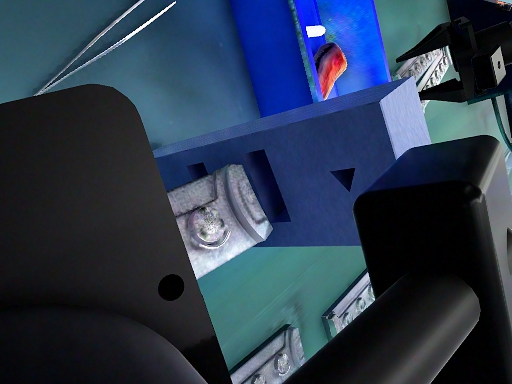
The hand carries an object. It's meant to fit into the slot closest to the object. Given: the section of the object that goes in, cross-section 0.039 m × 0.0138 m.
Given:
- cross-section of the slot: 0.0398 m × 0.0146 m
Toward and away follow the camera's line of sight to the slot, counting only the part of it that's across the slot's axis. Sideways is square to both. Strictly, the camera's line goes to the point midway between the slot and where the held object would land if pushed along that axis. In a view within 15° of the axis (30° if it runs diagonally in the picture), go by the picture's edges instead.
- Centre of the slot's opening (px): (267, 187)
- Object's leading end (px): (249, 200)
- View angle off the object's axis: 52°
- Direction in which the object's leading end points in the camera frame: [0.70, -0.34, 0.63]
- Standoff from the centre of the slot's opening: 14.7 mm
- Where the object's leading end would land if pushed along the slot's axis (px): (266, 187)
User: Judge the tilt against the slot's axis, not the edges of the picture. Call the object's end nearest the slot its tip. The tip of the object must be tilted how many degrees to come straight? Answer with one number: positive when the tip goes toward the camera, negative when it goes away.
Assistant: -5°
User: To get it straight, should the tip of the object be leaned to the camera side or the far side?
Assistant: Lean it 5° to the far side.
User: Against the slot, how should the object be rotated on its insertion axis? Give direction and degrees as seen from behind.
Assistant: Clockwise 14°
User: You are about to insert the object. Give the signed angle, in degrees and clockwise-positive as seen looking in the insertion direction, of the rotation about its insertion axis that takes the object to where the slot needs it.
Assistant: +14°
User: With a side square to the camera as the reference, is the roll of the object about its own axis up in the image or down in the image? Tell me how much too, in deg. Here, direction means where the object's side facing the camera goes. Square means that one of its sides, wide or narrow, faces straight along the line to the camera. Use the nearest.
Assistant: 1° down
